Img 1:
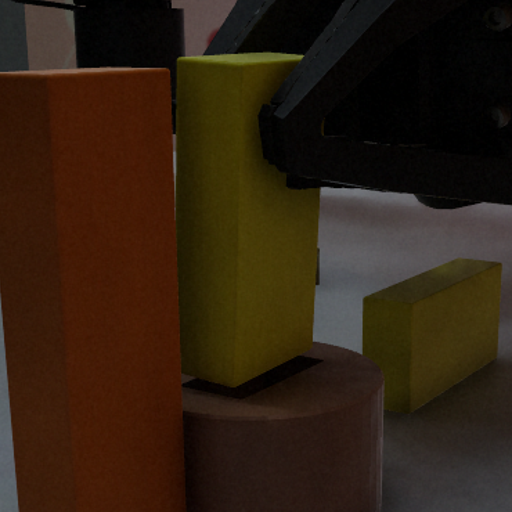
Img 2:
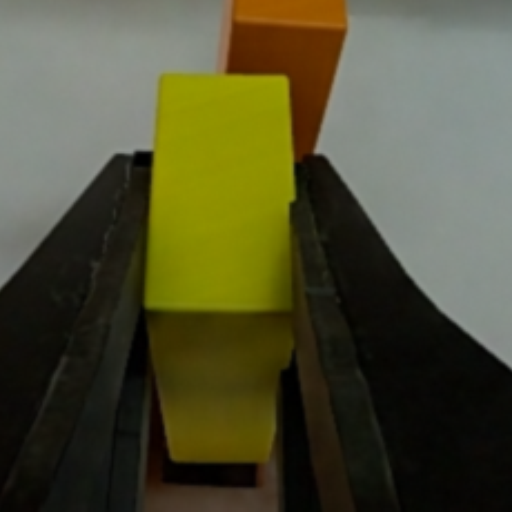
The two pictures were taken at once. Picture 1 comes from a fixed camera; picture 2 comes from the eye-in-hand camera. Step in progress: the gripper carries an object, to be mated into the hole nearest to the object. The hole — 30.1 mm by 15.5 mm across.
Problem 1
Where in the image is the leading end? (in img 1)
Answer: (245, 360)

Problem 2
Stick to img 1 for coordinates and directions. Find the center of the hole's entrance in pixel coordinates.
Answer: (254, 372)

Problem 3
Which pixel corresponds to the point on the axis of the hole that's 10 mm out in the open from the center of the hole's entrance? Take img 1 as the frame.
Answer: (253, 325)

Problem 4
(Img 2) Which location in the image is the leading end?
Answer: (219, 377)

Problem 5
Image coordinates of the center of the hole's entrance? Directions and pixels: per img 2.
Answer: (216, 398)

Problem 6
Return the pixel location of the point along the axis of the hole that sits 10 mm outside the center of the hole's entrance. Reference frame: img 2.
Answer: (220, 379)

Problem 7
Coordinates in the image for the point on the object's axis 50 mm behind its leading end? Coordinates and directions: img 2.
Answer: (222, 226)

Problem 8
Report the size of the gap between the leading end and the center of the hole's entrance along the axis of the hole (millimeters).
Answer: 3.2 mm

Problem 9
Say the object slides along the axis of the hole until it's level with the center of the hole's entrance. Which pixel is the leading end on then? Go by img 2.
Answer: (218, 383)

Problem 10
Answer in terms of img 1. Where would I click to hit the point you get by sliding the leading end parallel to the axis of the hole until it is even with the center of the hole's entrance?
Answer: (246, 375)

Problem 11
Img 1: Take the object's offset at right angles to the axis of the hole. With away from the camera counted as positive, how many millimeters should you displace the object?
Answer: 1.9 mm

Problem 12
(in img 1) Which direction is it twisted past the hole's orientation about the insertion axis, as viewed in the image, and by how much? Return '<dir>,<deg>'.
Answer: counterclockwise,2

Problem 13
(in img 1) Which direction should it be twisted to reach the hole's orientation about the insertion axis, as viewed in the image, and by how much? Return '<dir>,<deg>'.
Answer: clockwise,2

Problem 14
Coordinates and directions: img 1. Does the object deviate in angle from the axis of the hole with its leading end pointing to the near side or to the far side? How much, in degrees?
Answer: far side, 3 degrees

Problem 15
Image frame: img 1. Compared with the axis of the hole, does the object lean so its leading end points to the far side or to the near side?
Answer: far side

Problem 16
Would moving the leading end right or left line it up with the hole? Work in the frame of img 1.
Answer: right

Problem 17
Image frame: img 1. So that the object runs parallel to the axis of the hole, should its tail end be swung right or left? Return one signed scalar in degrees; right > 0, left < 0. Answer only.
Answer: -3

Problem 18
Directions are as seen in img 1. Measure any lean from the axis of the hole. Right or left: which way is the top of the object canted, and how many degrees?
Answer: Right, 3 degrees
